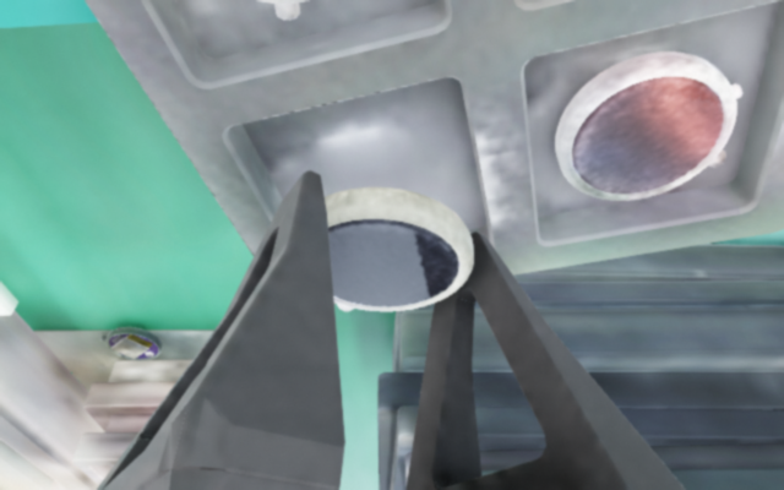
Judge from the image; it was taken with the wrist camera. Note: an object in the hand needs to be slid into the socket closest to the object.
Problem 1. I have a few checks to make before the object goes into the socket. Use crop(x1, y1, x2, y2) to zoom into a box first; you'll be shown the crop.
crop(90, 0, 560, 470)
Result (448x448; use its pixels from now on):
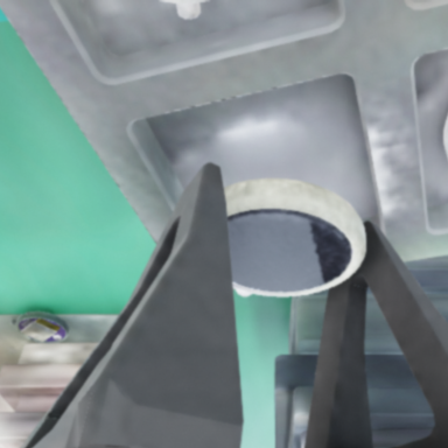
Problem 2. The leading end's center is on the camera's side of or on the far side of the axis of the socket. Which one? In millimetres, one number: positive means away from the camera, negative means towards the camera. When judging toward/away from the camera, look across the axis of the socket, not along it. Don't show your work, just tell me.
-5
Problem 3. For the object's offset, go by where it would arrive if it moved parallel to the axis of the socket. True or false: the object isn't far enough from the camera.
True
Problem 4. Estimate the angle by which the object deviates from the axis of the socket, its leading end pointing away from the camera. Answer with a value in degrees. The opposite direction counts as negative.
-6.7
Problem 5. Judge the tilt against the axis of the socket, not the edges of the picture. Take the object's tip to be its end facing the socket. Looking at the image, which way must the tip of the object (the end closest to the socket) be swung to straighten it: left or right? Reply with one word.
left
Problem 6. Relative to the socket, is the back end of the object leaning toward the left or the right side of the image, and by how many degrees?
Toward the left side, 2.3 degrees
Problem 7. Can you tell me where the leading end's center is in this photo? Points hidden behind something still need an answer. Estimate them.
(278, 230)
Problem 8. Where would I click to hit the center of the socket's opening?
(269, 189)
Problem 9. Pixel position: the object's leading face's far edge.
(277, 274)
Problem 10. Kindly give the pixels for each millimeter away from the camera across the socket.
2.5
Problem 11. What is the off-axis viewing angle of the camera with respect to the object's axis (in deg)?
53.8 degrees
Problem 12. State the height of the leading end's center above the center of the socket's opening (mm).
21 mm
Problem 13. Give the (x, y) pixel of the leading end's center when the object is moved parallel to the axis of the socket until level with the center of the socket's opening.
(278, 178)
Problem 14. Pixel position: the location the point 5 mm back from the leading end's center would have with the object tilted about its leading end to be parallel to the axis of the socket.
(278, 244)
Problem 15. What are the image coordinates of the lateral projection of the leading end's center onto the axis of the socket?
(268, 242)
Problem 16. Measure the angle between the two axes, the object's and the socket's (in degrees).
7.1 degrees
